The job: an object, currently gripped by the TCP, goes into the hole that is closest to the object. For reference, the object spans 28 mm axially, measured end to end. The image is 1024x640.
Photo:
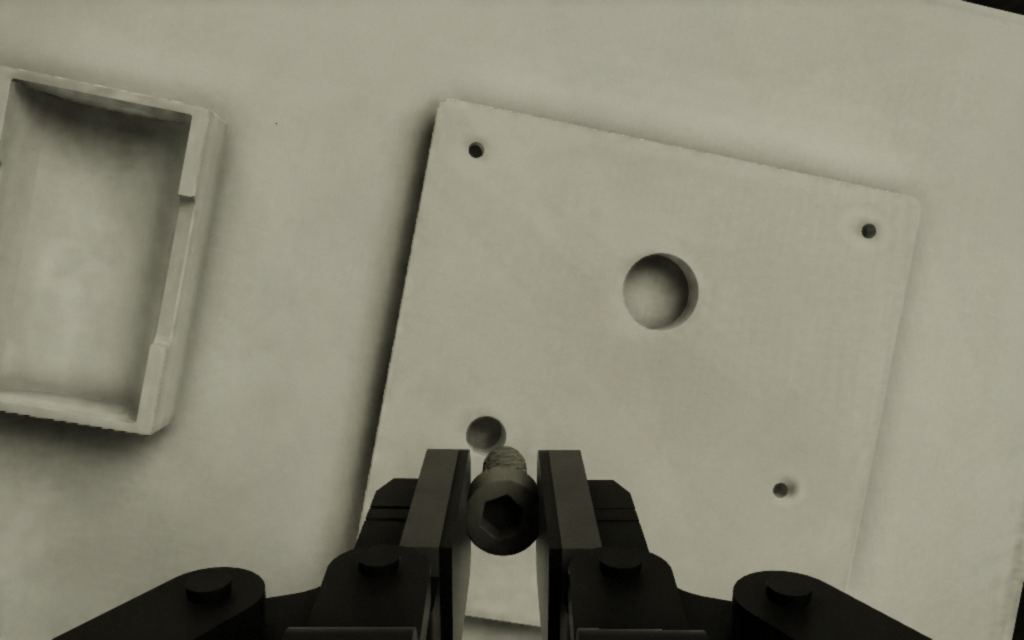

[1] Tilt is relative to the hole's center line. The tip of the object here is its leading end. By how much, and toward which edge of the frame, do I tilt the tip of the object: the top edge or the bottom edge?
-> 6° toward the bottom edge
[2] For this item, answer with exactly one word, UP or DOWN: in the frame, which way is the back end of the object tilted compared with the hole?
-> DOWN
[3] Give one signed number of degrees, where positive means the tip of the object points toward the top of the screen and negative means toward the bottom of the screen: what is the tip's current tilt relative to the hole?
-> 6
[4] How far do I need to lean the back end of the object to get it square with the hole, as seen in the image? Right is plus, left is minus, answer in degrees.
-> 6°
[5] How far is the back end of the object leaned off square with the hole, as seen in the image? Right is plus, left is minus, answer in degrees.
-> -6°
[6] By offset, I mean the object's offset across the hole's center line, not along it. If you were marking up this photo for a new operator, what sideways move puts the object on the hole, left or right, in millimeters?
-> Left, 1 mm
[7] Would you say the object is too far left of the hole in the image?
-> No
